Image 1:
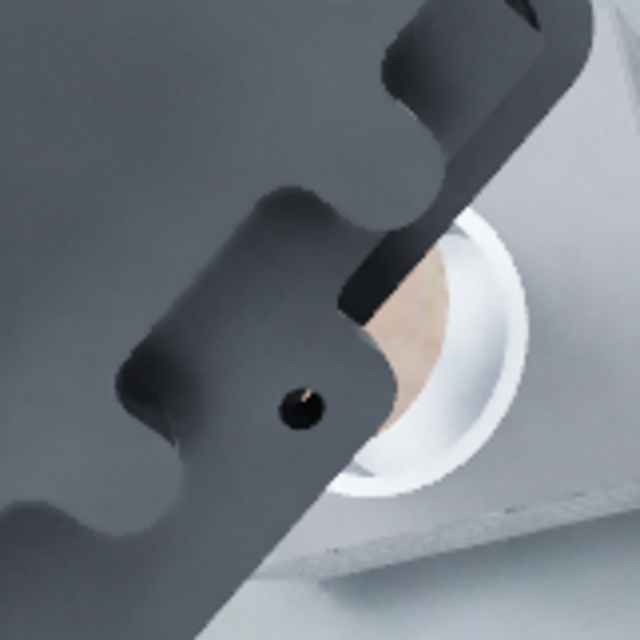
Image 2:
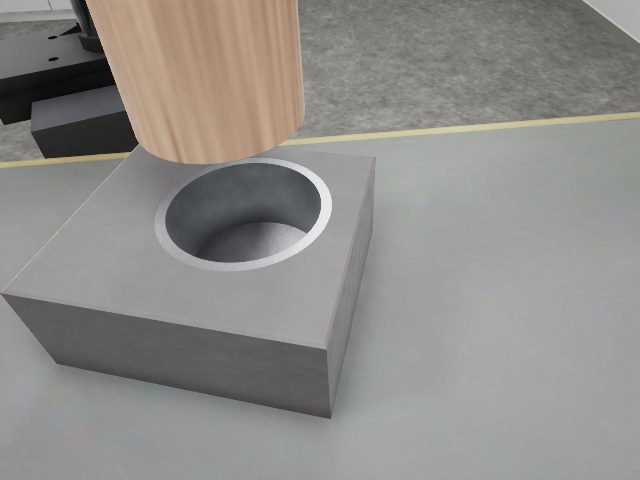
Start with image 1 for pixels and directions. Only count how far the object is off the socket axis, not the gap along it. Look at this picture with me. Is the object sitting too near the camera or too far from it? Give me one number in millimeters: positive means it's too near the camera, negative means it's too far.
+3 mm
